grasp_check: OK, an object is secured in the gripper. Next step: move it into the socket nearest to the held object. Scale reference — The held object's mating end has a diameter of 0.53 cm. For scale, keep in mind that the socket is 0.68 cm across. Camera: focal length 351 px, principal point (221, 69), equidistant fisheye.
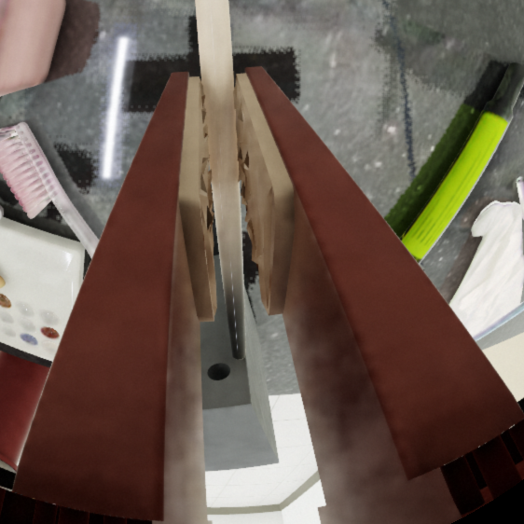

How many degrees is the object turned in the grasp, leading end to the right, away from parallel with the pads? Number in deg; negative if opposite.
0

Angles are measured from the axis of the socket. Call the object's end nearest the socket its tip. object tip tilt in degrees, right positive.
-9

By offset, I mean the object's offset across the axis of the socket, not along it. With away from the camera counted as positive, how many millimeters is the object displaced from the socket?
1.1 mm

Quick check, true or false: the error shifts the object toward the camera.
False

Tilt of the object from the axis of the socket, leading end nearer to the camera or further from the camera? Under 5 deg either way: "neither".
neither

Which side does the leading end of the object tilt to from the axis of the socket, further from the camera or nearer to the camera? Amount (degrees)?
further, 3 deg
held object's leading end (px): (239, 357)
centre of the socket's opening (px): (218, 371)
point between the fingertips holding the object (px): (220, 124)
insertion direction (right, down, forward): [0.23, 0.97, 0.10]
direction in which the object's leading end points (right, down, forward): [0.07, 0.99, 0.10]
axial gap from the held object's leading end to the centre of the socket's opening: 2.3 mm
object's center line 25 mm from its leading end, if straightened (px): (218, 303)
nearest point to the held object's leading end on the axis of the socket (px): (216, 367)
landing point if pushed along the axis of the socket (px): (240, 361)
